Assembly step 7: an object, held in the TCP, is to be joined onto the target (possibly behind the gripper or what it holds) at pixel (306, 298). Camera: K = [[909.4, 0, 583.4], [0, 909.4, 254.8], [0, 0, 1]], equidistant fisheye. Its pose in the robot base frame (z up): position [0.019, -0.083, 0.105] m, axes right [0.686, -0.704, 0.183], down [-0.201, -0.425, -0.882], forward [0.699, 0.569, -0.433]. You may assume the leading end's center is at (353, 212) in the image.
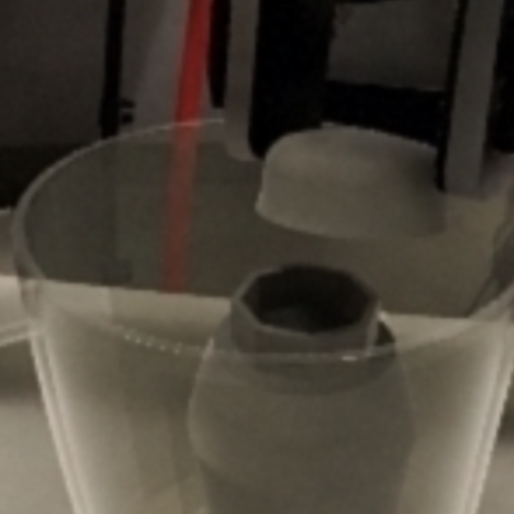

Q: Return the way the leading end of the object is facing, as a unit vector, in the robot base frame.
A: [-0.11, -0.15, -0.98]
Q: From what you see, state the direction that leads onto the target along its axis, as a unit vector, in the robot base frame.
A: [0.00, 0.00, -1.00]
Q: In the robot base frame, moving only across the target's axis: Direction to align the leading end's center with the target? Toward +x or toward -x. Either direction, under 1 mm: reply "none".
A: -x
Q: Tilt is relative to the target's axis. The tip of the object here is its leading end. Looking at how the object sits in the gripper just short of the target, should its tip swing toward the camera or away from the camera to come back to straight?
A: Its tip should swing 11° away from the camera.
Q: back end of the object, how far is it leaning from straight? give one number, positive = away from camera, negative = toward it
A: +11°
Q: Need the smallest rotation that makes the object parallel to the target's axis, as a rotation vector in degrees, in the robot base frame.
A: [9, -7, 0]
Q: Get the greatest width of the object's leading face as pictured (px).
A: 195 px
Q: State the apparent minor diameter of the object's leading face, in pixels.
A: 48 px
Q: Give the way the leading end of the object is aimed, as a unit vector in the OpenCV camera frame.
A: [-0.15, 0.95, 0.26]
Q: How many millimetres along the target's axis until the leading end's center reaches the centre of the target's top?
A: 14.7 mm
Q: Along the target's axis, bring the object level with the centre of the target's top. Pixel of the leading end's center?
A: (347, 295)
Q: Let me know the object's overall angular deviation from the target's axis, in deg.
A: 11 deg
